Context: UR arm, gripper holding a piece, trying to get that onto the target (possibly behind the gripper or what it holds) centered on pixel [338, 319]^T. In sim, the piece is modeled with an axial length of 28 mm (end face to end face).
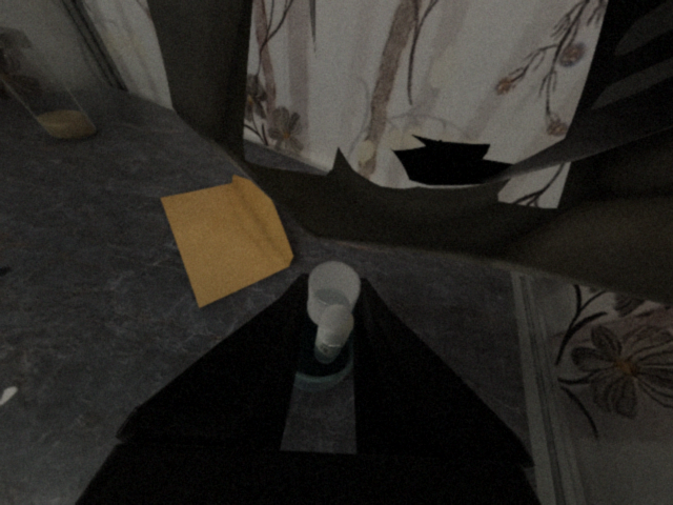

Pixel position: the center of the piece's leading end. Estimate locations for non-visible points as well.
(329, 306)

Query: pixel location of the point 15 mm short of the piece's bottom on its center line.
(332, 294)

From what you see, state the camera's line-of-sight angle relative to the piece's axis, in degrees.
24

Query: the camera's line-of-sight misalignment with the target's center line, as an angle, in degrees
22

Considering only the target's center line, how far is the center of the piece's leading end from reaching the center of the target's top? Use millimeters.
24.1 mm

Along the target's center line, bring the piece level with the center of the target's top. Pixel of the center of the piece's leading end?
(325, 321)

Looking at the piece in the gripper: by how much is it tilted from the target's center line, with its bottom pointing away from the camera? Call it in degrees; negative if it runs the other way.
1

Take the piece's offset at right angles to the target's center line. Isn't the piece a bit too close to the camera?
Yes

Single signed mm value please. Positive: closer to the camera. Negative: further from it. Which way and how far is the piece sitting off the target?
3.9
